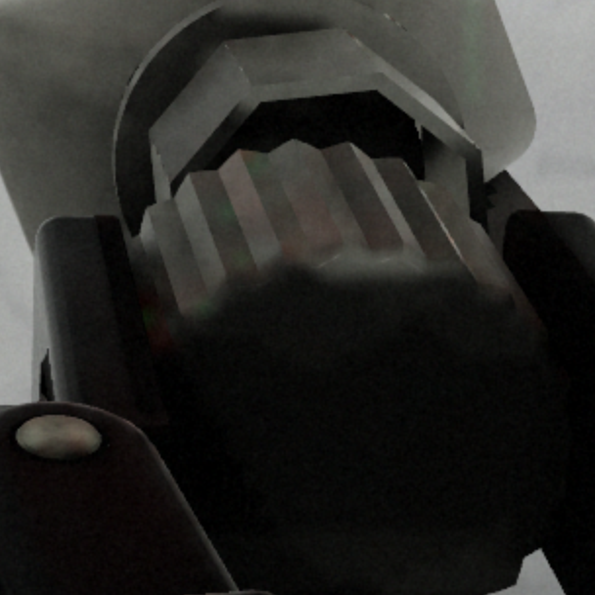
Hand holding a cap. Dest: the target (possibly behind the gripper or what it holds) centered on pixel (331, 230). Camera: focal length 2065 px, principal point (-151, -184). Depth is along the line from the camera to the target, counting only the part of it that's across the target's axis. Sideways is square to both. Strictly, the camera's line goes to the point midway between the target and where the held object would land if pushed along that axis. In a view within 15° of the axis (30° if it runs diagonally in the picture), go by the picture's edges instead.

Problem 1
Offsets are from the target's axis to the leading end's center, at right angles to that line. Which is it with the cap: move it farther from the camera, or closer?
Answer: Move it closer to the camera, 3.6 mm.

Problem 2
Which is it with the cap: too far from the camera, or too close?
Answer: Too far from the camera, 3.6 mm.

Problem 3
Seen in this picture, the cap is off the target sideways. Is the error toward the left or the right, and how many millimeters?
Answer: Toward the left, 6.1 mm

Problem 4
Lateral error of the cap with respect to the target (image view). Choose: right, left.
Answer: Left

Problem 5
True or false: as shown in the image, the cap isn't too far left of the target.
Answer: False

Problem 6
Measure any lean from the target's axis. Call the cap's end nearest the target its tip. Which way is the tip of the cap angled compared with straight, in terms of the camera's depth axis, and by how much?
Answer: Toward the camera, 4°

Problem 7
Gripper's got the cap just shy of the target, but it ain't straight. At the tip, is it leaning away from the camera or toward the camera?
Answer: Toward
